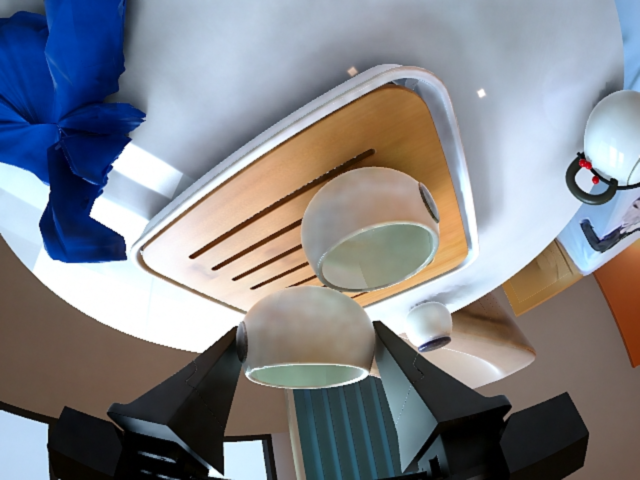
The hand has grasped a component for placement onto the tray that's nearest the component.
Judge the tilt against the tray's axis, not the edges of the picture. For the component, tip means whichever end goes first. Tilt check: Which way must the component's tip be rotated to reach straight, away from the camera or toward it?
The tip must be rotated 3° toward the camera.
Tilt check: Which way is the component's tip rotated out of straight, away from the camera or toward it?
The tip is rotated 3° away from the camera.
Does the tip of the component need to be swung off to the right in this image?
No.
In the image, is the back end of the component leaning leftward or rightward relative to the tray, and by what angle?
Leftward, 6°
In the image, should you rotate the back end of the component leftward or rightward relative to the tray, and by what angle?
Rightward, 6°
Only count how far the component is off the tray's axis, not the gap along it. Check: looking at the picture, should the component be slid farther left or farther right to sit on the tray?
Farther right
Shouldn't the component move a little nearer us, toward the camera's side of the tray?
No
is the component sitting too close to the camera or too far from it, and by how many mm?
too close to the camera, 30 mm
